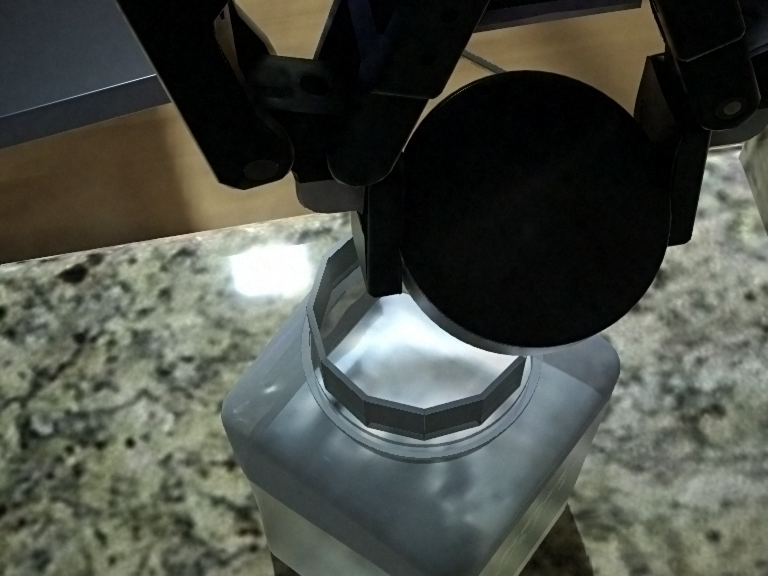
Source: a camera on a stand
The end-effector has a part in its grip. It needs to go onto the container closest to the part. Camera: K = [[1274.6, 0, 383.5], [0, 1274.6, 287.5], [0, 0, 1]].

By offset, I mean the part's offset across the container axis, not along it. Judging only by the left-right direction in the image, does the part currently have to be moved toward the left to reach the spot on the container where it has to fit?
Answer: Yes

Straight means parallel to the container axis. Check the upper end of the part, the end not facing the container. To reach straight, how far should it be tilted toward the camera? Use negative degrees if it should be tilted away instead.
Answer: -19°

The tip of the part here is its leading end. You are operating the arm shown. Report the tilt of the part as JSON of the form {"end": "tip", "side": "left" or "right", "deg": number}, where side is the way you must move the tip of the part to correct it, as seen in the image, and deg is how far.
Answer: {"end": "tip", "side": "right", "deg": 6}

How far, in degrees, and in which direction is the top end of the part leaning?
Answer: 6° to the right

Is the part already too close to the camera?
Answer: No
